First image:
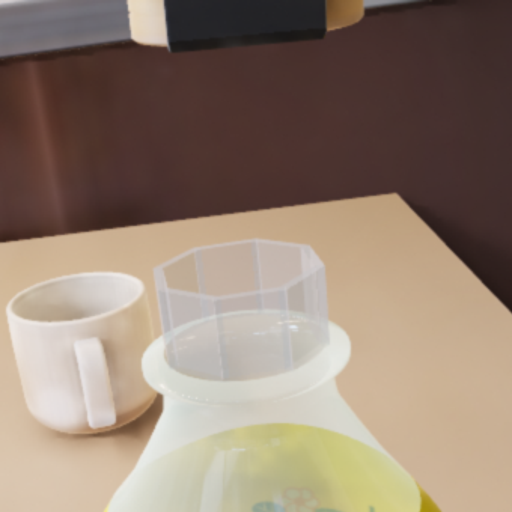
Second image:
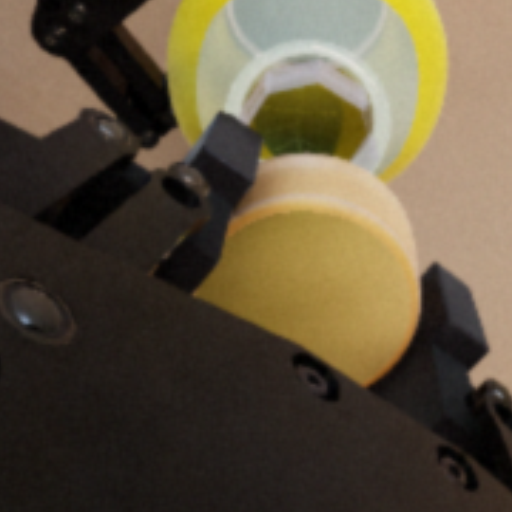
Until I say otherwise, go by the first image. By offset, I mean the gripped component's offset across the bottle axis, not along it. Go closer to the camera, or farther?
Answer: Closer.

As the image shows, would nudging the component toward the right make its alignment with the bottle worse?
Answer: Yes
